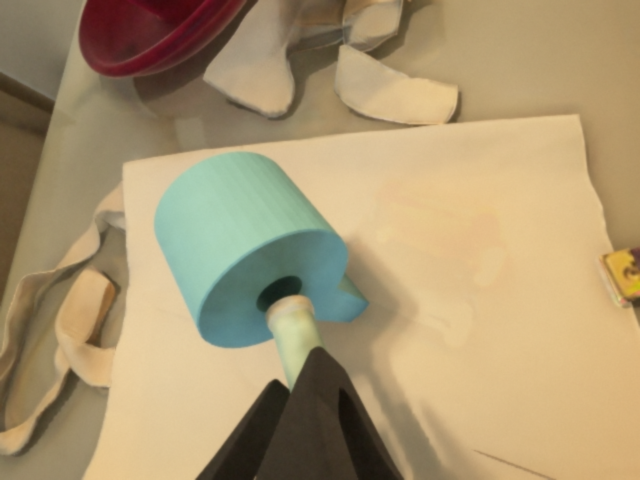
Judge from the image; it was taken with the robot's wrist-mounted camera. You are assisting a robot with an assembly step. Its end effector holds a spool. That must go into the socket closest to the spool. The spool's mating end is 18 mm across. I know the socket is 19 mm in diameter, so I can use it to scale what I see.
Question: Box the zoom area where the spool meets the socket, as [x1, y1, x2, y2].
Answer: [200, 220, 350, 370]
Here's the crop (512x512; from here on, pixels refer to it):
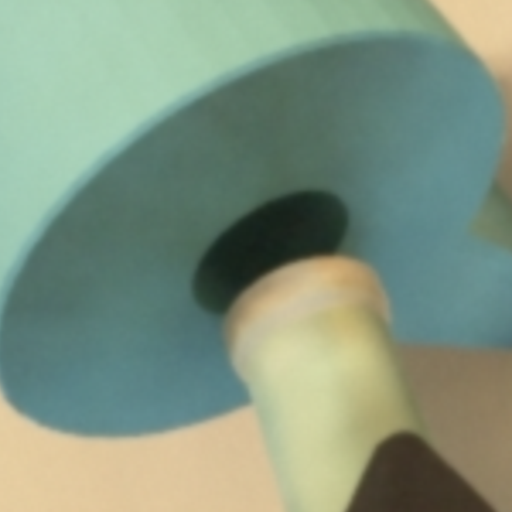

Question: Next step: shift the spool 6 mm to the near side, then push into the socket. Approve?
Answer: Not yet. Tilt the spool's back end 12° right and 4° to the far side, pivoting on its leading end. Then make that move, and slide it straight in.
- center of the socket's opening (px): (272, 254)
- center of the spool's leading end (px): (300, 303)
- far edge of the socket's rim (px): (295, 290)
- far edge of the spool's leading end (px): (322, 339)
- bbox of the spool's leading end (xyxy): [220, 251, 377, 351]
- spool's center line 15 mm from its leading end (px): (341, 421)
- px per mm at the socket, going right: 9.4
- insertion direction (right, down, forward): [-0.52, -0.65, 0.55]
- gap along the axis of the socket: 4 mm
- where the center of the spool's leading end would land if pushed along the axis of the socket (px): (284, 279)
